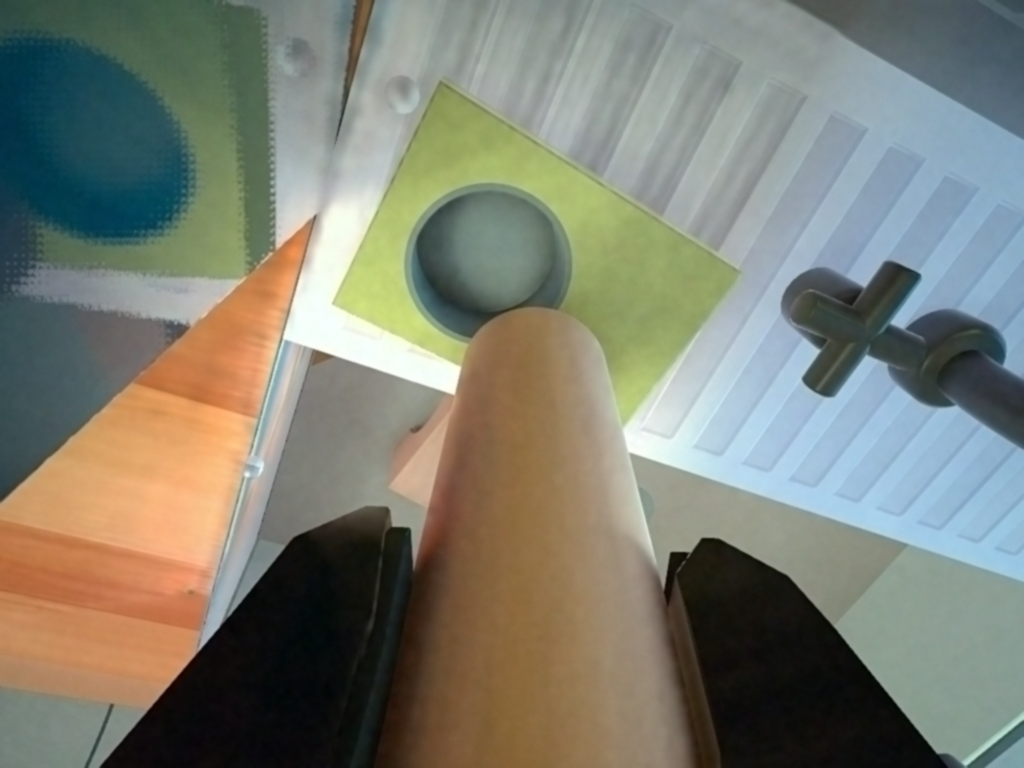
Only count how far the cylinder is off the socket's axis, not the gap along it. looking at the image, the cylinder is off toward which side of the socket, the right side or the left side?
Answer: the right side
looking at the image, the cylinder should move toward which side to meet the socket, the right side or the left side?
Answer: the left side
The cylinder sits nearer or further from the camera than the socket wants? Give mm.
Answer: Further, 17.7 mm.
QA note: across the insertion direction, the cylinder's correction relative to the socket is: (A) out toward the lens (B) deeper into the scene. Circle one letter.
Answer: A
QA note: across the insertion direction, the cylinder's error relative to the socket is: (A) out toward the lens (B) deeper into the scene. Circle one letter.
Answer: B
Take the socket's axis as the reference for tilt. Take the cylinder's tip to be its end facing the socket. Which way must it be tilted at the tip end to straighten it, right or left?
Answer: left
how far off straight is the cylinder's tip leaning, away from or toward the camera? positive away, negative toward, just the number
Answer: +2°
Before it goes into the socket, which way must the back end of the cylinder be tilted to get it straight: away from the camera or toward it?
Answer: The back end must be tilted 2° away from the camera.
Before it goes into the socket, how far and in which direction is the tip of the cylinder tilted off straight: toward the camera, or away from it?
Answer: 2° away from the camera
